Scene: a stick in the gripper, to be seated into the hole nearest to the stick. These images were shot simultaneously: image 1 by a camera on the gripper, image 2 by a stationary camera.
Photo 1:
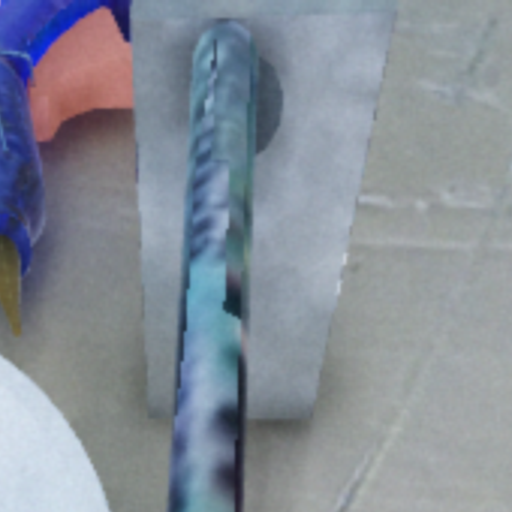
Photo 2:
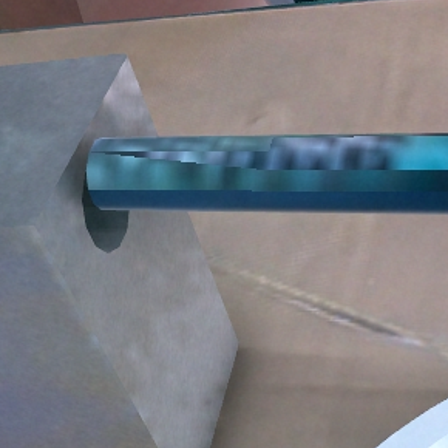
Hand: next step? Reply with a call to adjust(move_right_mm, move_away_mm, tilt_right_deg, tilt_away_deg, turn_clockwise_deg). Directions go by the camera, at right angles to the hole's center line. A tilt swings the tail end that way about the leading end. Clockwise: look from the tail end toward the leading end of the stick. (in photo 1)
adjust(2.4, 7.6, -1, -4, 0)
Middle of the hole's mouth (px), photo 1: (237, 110)
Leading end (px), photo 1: (225, 64)
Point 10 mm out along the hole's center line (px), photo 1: (235, 153)
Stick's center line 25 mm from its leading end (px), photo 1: (219, 194)
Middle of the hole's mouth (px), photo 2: (107, 203)
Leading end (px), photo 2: (102, 173)
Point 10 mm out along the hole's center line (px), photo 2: (167, 200)
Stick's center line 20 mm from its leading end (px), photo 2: (236, 173)
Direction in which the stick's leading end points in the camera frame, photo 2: [-0.97, -0.02, 0.26]
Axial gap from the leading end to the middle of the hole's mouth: 3.0 mm
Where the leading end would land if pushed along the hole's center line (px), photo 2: (83, 174)
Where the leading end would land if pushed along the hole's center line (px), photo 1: (225, 51)
